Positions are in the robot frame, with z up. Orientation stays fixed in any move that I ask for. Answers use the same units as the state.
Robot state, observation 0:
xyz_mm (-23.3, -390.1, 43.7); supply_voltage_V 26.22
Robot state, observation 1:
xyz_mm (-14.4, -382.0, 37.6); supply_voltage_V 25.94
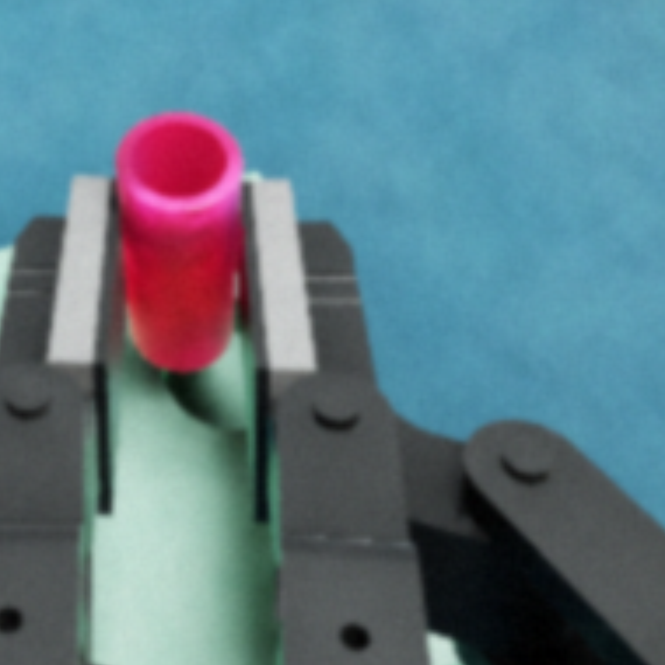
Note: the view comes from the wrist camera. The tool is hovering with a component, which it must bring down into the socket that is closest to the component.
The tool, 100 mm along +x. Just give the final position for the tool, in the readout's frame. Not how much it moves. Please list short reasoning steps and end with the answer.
Now at (-14.4, -382.0, 37.6)
Move by (100.0, 0.0, 0.0)
x: -14.4 + 100.0 = 85.6
y: -382.0 + 0.0 = -382.0
z: 37.6 + 0.0 = 37.6
=> (85.6, -382.0, 37.6)

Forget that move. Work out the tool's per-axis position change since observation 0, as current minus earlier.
(8.9, 8.1, -6.1)

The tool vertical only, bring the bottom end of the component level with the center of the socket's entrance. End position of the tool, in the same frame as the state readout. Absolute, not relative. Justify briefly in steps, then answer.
Now at (-14.4, -382.0, 37.6)
Move by (0.0, 0.0, -4.4)
x: -14.4 + 0.0 = -14.4
y: -382.0 + 0.0 = -382.0
z: 37.6 - 4.4 = 33.2
=> (-14.4, -382.0, 33.2)
